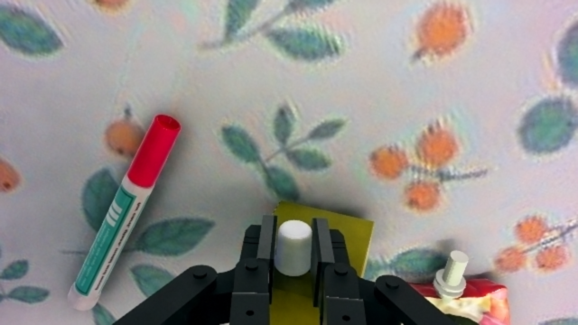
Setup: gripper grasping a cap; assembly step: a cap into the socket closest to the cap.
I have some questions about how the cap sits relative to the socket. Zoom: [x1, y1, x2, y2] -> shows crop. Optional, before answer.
[230, 200, 330, 300]
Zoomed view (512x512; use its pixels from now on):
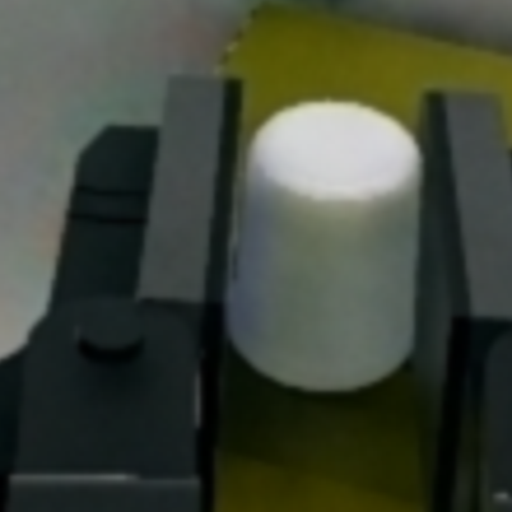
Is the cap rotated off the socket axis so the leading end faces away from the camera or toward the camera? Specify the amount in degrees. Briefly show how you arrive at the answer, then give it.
Leading end at (322, 325)
20 mm back along its center line: (335, 144)
If it were straight, that would be at (340, 141)
The difference has a component of 4.1 px toward the camera
At about 7.07 px/mm, that's 4.1 / 7.07 = 0.6 mm
Its rear end leans asin(0.6 / 20) = 2° that way, so its leading end points away from the camera
=> away, 2°
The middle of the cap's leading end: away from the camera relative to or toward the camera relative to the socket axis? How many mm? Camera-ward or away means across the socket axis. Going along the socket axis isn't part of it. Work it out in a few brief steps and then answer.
Leading end at (322, 325), socket at (346, 325)
Gap along the axis ≈ 3.1 mm
Pushed straight in, it lands at (319, 352)
Its miss has a component of 29.7 px toward the camera
Scale that way ≈ 7.44 px/mm
Offset = 29.7 / 7.44 = 4.0 mm
=> toward, 4.0 mm
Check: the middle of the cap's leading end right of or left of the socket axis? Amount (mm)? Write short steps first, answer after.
Leading end at (322, 325), socket at (346, 325)
Gap along the axis ≈ 3.1 mm
Pushed straight in, it lands at (319, 352)
Its miss has a component of 23.9 px left
Scale that way ≈ 11.19 px/mm
Offset = 23.9 / 11.19 = 2.1 mm
=> left, 2.1 mm
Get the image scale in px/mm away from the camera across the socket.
7.3
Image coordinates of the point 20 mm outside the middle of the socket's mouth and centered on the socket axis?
(365, 145)
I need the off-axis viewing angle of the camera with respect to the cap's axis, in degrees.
48°
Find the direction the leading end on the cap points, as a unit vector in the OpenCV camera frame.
[-0.05, 0.87, 0.50]
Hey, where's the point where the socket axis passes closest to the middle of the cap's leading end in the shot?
(349, 298)
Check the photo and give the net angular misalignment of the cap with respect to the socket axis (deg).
2°
